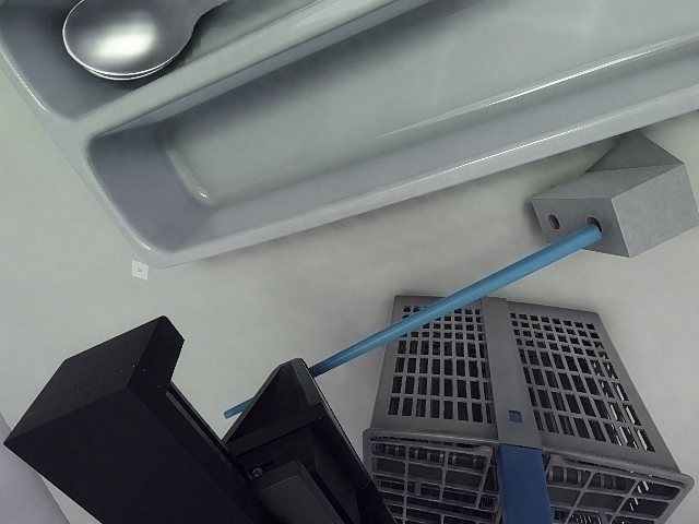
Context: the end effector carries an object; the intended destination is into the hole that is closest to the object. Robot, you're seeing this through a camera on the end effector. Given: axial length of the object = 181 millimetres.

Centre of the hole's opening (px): (593, 225)
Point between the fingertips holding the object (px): (291, 364)
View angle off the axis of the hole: 58°
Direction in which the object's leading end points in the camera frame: [0.90, -0.44, 0.03]
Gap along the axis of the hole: 4.6 mm

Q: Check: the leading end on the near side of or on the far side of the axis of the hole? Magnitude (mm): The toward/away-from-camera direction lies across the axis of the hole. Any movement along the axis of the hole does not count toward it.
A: Near side, 6.6 mm

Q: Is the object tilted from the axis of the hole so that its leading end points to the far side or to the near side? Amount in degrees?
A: 0°

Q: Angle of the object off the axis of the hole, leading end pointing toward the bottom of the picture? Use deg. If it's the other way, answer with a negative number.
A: -1
